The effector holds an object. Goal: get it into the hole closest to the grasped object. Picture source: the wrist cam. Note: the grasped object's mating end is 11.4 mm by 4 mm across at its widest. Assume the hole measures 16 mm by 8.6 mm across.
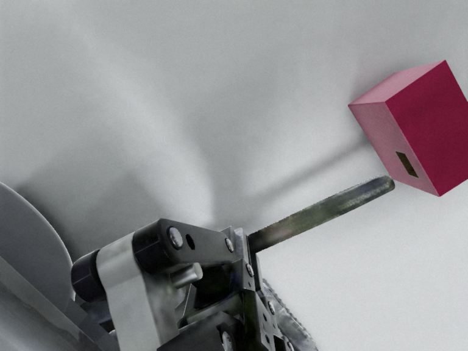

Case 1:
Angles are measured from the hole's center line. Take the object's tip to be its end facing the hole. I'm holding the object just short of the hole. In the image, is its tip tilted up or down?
Down

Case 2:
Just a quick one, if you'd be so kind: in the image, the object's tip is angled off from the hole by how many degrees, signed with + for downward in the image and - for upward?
+9.1°

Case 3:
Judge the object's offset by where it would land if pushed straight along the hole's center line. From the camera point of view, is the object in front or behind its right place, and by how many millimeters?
Behind, 4 mm

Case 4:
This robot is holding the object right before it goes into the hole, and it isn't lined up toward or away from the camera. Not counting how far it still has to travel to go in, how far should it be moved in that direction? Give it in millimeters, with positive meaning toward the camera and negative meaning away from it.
+4 mm

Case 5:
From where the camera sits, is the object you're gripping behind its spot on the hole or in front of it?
Behind

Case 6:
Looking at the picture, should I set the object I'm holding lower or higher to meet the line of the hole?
higher

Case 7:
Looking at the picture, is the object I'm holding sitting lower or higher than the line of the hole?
lower

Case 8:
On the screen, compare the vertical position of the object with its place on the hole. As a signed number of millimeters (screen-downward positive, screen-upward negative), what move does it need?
-2 mm
